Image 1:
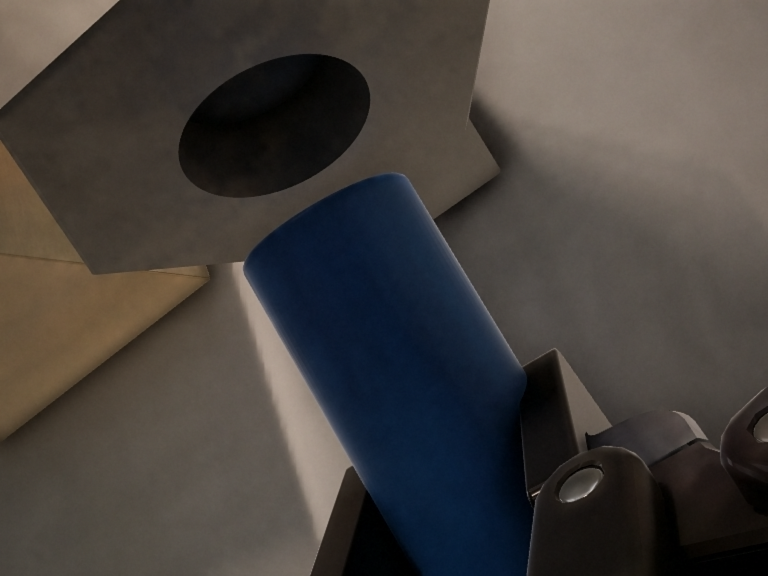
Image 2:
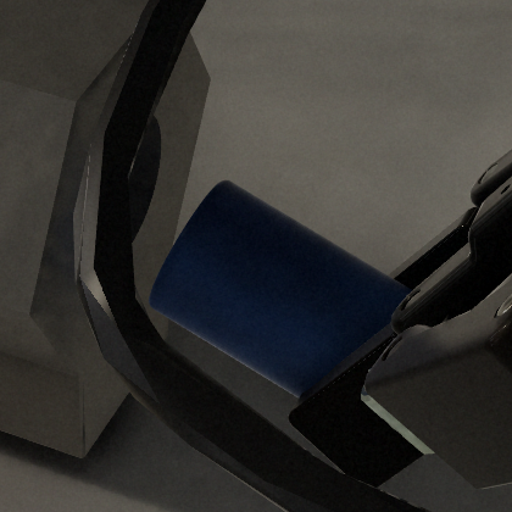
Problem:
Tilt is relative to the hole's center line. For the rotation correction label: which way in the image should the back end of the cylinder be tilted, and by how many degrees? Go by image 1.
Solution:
Left, 4°

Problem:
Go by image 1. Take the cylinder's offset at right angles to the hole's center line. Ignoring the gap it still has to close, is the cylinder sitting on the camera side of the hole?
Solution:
No

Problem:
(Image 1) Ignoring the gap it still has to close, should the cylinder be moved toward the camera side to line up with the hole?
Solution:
Yes

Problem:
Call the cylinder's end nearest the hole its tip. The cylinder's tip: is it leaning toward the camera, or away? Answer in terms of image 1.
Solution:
toward

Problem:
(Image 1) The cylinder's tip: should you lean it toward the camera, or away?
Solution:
away

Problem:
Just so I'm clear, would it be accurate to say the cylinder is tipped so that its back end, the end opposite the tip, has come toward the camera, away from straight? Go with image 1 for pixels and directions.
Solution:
No
